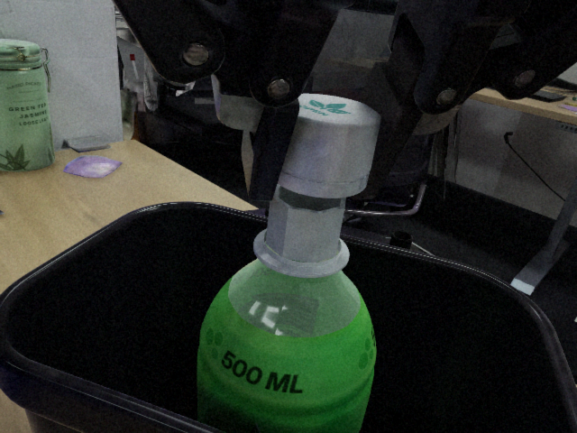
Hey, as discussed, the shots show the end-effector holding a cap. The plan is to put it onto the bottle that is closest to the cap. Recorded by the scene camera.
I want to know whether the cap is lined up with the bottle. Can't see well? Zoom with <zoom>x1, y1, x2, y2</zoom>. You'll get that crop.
<zoom>230, 80, 390, 240</zoom>
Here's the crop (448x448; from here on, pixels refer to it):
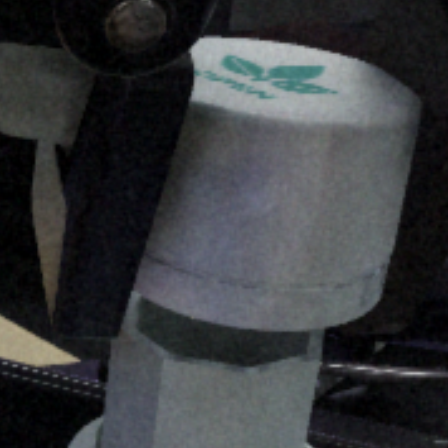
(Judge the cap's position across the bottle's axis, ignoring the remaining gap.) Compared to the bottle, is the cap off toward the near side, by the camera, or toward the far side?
Toward the near side, 2.4 mm.
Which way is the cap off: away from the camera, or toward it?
toward
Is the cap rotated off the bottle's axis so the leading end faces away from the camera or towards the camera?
Away
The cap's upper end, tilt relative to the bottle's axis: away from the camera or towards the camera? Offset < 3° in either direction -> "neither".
neither
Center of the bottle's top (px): (221, 323)
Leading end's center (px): (245, 268)
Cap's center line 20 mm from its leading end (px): (274, 83)
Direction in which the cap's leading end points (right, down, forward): [-0.11, 0.87, 0.49]
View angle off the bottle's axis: 66°
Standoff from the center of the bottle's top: 7.7 mm
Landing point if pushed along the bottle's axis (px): (235, 333)
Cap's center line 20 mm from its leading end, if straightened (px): (274, 80)
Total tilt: 2°
